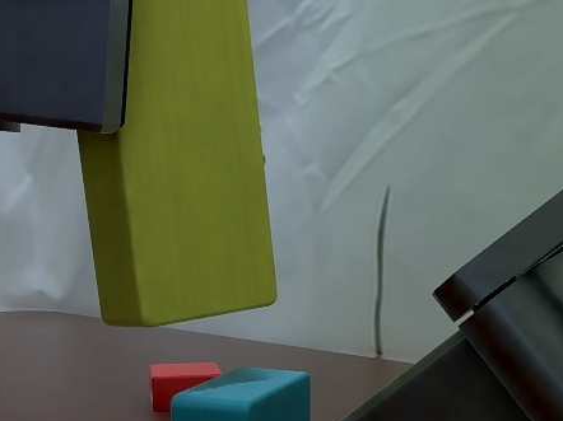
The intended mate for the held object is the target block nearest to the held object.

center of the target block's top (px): (244, 381)
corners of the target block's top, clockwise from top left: (168, 395), (240, 365), (312, 370), (249, 402)
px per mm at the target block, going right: 5.7
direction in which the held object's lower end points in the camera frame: [0.10, 0.98, 0.16]
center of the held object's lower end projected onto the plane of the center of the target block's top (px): (194, 382)
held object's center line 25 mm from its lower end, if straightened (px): (189, 167)

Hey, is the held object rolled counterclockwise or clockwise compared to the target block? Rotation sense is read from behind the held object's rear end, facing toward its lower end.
clockwise

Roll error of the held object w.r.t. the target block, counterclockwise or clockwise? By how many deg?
27° clockwise

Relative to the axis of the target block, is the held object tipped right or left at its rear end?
left

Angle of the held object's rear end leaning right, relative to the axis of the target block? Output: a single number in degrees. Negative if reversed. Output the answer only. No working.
-5

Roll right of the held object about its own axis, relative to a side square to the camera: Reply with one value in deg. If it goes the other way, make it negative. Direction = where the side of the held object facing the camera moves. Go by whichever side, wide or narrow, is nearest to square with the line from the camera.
+35

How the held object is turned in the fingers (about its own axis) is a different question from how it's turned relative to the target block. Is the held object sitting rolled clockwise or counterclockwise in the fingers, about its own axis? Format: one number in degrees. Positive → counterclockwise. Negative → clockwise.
-25

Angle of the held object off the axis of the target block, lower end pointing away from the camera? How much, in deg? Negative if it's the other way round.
-2
